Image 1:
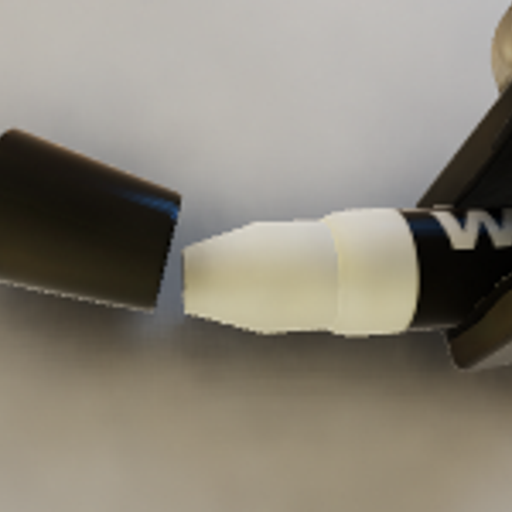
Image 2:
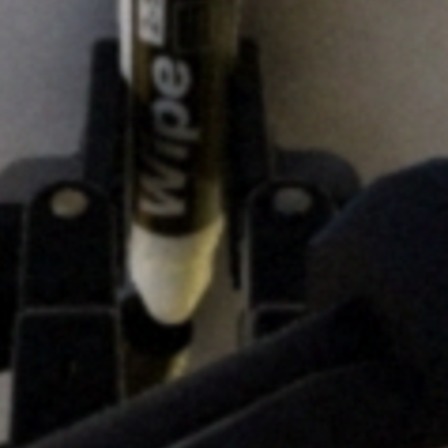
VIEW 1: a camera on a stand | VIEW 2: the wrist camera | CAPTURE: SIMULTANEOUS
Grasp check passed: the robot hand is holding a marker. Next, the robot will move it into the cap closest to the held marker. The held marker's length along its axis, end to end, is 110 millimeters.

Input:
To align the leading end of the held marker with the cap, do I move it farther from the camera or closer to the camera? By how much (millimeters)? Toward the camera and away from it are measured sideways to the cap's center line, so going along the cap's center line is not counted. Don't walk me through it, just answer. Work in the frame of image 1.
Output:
Closer, 1.1 mm
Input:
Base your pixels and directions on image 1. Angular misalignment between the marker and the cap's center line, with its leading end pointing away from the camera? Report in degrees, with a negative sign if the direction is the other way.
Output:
-3
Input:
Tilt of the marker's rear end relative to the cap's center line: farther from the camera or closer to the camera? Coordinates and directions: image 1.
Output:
Farther
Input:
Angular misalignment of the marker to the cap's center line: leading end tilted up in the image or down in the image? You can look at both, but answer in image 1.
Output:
Down
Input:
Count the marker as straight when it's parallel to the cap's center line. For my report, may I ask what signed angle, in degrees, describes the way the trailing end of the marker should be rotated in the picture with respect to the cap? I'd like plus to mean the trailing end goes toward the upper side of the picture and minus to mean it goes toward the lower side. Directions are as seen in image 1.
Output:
-16°
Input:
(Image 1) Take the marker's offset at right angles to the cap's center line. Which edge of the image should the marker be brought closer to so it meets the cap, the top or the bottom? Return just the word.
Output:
top
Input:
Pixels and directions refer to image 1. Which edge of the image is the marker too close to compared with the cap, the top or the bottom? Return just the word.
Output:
bottom
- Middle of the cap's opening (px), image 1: [165, 252]
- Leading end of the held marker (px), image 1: [183, 280]
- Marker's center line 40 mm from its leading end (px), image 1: [464, 266]
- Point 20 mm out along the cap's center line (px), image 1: [315, 291]
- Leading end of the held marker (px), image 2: [170, 305]
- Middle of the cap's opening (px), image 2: [154, 324]
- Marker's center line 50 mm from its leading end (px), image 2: [176, 105]
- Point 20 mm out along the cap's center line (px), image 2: [187, 247]
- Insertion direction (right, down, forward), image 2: [-0.29, 0.82, 0.49]
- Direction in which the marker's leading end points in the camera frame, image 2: [-0.02, 0.81, 0.59]
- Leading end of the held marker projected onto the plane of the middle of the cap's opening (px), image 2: [165, 317]
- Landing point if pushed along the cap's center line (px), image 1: [160, 274]
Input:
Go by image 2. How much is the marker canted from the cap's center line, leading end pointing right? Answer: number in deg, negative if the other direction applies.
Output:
13
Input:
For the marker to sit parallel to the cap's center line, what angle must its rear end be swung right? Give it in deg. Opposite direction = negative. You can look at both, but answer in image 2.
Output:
13
